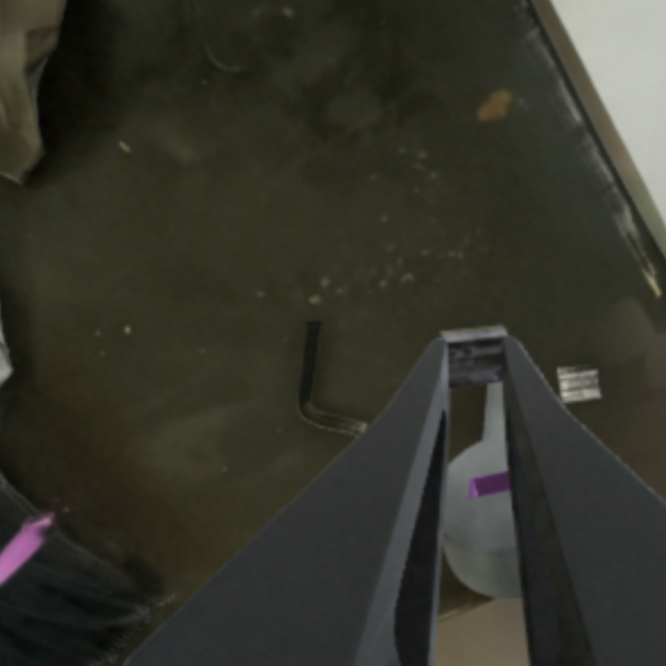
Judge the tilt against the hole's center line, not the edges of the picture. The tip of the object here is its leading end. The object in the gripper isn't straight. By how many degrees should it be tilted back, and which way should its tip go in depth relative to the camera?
4°, tip toward the camera
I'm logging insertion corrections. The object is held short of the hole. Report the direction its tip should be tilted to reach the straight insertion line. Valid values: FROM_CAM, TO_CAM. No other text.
TO_CAM
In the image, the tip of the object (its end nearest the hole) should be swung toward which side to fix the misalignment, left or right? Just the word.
right
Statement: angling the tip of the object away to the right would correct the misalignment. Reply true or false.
true
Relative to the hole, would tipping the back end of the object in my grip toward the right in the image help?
No
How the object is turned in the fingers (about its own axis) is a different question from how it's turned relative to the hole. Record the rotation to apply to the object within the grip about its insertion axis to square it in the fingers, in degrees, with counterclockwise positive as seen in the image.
-11°
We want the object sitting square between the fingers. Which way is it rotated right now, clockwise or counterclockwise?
Right now it's rotated counterclockwise, by 11°.
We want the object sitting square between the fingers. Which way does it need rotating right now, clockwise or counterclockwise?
It needs rotating clockwise, by 11°.
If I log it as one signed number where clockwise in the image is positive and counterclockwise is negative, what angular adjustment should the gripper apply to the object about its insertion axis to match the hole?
12°
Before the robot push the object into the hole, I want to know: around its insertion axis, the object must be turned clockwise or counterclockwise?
Clockwise
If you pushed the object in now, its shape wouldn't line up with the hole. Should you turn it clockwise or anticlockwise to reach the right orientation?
Turn it clockwise.
